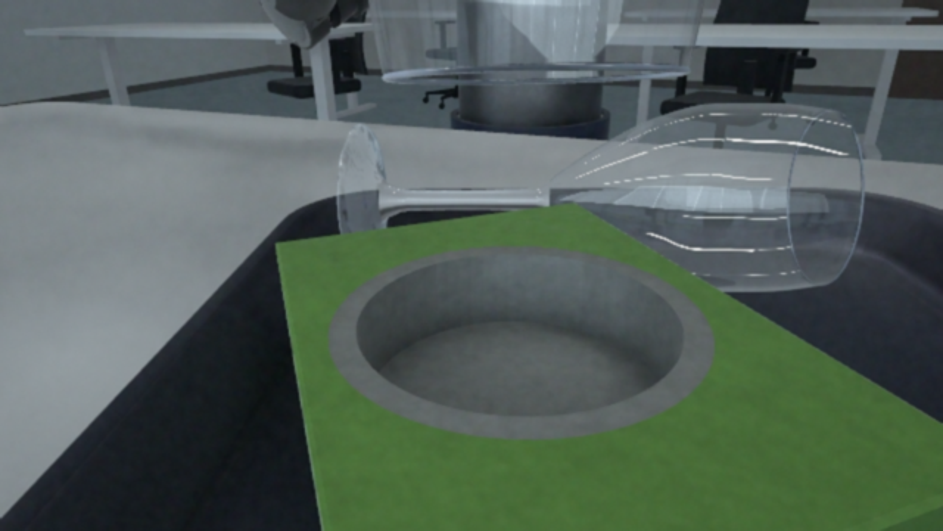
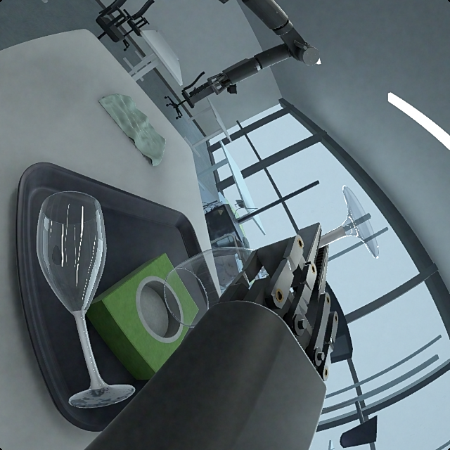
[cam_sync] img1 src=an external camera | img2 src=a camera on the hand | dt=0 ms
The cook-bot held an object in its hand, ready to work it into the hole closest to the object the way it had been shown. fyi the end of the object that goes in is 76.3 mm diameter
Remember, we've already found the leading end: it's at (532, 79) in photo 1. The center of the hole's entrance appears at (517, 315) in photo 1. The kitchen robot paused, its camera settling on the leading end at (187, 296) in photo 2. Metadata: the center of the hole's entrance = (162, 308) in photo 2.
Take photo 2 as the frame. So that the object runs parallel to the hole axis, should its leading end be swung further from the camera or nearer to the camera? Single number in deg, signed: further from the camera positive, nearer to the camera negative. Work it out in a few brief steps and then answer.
If it were straight, the object would be seen about 59° from end-on
It's seen about 50° from end-on
Its rear end leans 59 - 50 = 9° nearer to the camera, so its leading end points further from the camera
Final answer: -9

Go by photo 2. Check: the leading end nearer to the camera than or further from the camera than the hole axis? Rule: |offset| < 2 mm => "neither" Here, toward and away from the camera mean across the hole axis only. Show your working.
Photo 2: leading end at (187, 296), hole at (162, 308)
Photo 1: leading end at (532, 79), hole at (517, 315)
Let g be the gap along the axis, d the offset away from photo 2's camera, and s the offset downward in photo 2
s ≈ -3.7 mm
In photo 2 it looks 32.0 mm out along the axis: 0.78 g + 0.62 d = 32.0
In photo 1 it looks 56.4 mm out along the axis: 0.88 g - 0.48 d - 0.03 s = 56.4
Solving: g = 54.6 mm, d = -17.1 mm
Final answer: nearer
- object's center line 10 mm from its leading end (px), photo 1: (532, 35)
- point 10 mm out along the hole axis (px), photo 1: (517, 279)
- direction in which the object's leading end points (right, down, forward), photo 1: [0.01, 0.97, 0.26]
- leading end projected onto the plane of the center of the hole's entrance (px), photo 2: (153, 308)
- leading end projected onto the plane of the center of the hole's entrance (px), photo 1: (527, 285)
